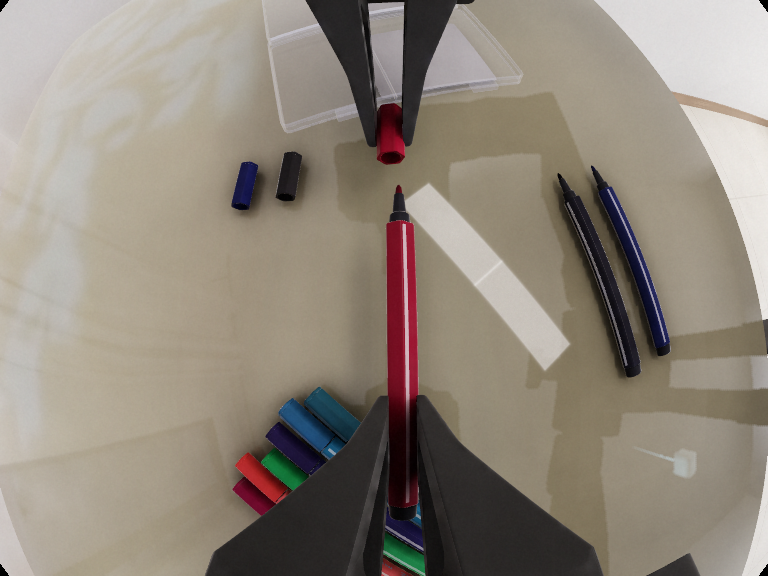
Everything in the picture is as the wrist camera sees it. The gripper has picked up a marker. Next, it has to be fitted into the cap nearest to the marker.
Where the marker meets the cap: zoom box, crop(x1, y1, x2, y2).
crop(320, 130, 490, 300)
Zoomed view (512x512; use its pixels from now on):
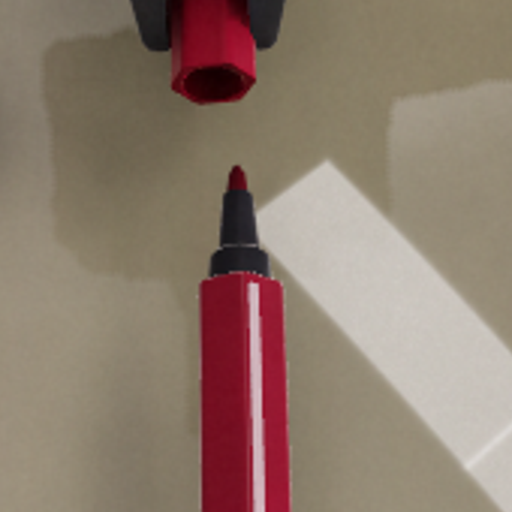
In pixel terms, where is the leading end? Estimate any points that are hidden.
(236, 164)
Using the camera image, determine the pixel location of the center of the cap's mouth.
(213, 84)
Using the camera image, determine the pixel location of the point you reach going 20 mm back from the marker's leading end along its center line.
(240, 308)
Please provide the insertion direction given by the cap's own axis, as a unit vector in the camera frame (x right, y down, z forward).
[-0.01, -0.98, 0.18]
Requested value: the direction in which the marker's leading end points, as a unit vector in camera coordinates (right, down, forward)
[-0.01, -0.97, 0.23]
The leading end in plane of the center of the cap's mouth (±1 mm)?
No
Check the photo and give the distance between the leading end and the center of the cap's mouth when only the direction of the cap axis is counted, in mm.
13.7
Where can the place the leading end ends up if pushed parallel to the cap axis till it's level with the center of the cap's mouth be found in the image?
(234, 75)
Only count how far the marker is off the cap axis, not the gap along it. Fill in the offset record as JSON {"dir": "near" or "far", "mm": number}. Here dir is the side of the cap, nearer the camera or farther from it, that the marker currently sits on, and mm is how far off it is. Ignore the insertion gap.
{"dir": "near", "mm": 2.2}
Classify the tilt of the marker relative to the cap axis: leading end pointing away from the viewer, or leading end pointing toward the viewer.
Away
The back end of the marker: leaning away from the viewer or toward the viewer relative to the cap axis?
Toward
